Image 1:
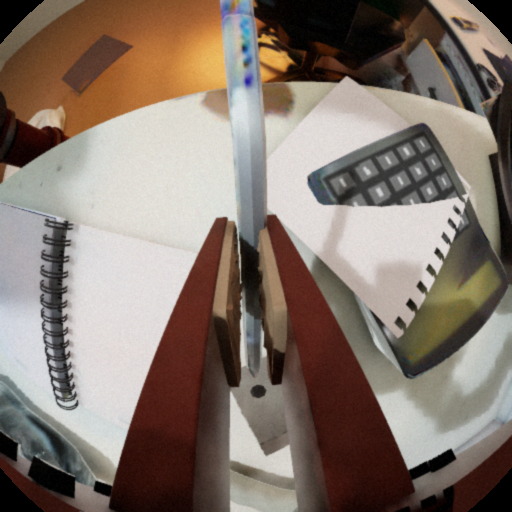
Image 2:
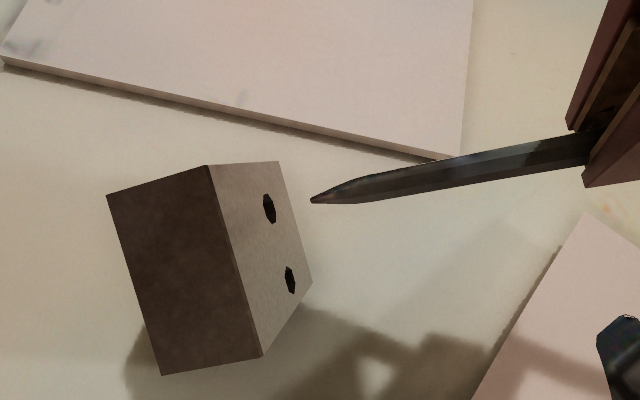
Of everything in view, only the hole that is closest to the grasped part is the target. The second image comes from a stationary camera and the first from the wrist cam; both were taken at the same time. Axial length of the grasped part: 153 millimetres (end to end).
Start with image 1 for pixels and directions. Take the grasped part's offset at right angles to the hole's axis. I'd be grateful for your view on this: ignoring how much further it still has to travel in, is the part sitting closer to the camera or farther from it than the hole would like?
farther
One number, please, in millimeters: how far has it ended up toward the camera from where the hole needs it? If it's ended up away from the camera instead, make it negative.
-2.8 mm
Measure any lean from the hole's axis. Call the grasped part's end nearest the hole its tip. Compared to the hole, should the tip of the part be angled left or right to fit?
Right.
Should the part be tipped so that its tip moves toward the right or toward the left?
Its tip should move toward the right.
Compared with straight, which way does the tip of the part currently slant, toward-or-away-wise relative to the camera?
Away from the camera
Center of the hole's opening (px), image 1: [258, 391]
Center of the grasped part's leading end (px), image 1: [254, 376]
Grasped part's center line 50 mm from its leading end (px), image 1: [250, 318]
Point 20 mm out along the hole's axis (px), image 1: [252, 372]
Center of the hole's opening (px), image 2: [269, 208]
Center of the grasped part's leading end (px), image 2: [310, 200]
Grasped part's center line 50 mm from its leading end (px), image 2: [499, 161]
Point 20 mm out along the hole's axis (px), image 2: [337, 190]
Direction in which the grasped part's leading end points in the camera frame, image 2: [-0.90, 0.19, 0.39]
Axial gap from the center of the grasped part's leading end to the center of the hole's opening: 11.4 mm
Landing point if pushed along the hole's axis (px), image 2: [273, 210]
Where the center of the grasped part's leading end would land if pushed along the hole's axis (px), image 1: [257, 387]
